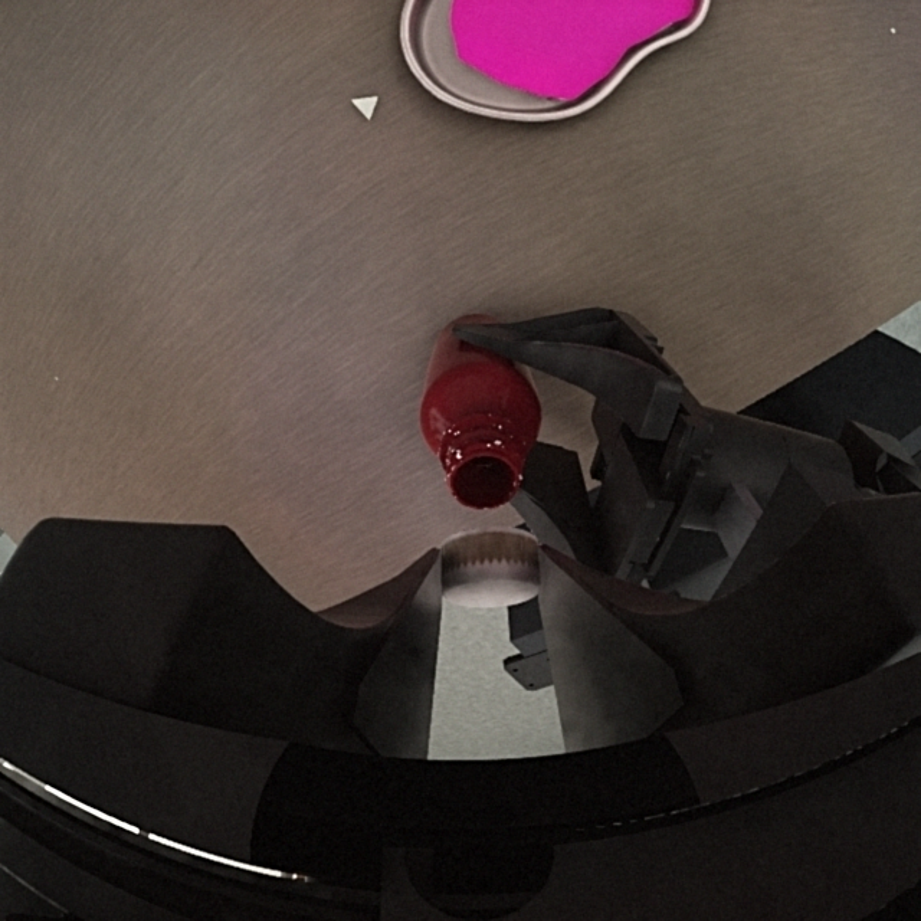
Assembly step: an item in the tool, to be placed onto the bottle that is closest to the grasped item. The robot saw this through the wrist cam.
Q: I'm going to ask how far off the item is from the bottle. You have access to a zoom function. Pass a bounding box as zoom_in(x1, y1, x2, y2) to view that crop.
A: zoom_in(370, 390, 620, 640)
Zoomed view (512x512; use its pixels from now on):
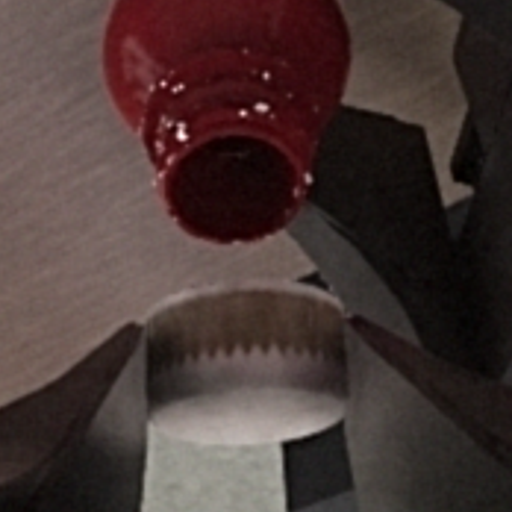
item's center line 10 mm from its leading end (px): (247, 385)
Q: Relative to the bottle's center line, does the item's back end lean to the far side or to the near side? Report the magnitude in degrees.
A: 24° to the far side
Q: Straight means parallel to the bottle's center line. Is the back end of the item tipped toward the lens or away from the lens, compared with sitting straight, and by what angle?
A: Away from the lens, 24°
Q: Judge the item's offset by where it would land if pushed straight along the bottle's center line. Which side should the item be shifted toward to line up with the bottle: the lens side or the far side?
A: the lens side
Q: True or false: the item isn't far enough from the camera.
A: False
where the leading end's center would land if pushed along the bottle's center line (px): (237, 214)
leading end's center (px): (243, 322)
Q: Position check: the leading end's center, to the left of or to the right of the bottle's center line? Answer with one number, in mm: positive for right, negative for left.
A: 0
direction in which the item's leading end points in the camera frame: [-0.03, -0.83, 0.56]
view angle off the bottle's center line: 35°
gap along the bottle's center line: 27 mm
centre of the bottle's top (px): (235, 189)
